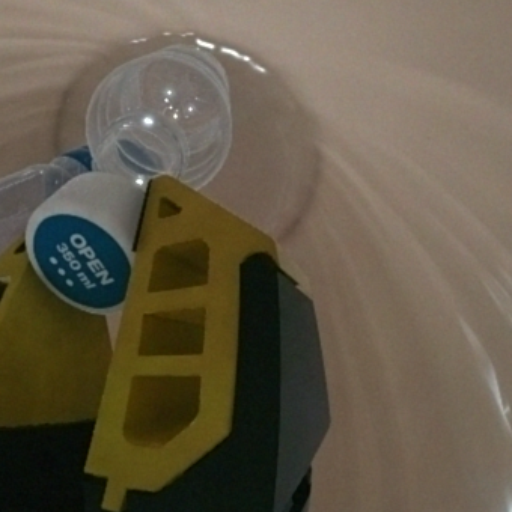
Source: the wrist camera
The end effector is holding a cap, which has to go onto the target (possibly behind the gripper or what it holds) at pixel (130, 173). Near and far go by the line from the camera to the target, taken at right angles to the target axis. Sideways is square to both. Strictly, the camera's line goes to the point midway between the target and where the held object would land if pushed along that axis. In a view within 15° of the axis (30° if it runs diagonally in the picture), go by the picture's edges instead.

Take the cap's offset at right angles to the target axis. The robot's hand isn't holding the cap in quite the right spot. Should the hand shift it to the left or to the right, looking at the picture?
It should shift it to the left.
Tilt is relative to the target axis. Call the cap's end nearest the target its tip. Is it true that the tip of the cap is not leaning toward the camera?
No
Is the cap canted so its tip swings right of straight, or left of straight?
Right
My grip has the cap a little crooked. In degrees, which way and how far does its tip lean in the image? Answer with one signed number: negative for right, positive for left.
-7°
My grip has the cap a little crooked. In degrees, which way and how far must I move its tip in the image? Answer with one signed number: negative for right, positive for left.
7°
